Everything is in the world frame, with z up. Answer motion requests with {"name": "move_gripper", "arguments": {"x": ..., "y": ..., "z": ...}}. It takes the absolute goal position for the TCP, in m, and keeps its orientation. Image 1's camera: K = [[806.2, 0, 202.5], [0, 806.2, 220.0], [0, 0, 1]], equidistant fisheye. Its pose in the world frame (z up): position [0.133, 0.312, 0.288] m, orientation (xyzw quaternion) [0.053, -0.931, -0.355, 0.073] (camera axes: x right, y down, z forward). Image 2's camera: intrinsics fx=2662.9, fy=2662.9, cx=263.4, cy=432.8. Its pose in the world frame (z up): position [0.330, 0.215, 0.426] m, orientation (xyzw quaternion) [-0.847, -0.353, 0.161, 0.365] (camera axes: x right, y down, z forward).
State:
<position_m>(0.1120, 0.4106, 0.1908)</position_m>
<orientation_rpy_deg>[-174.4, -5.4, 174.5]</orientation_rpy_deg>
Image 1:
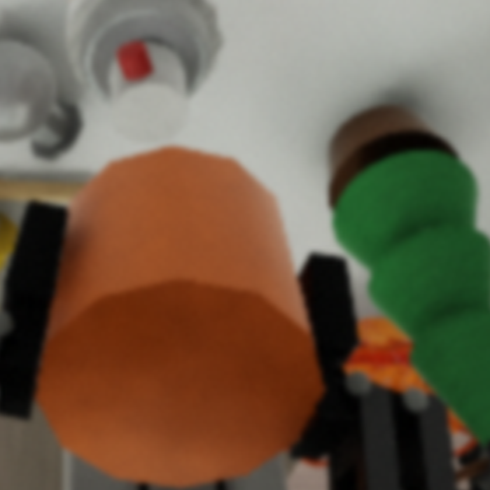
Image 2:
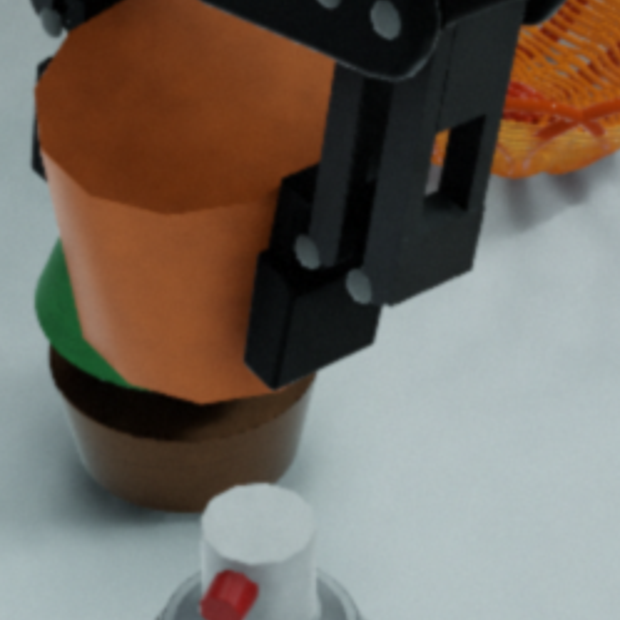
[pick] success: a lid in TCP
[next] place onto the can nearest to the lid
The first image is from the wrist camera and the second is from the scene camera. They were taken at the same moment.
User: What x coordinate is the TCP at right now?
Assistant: 0.1120 m
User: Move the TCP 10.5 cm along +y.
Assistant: {"name": "move_gripper", "arguments": {"x": 0.1120, "y": 0.5156, "z": 0.1908}}
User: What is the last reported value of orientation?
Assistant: [-174.4, -5.4, 174.5]
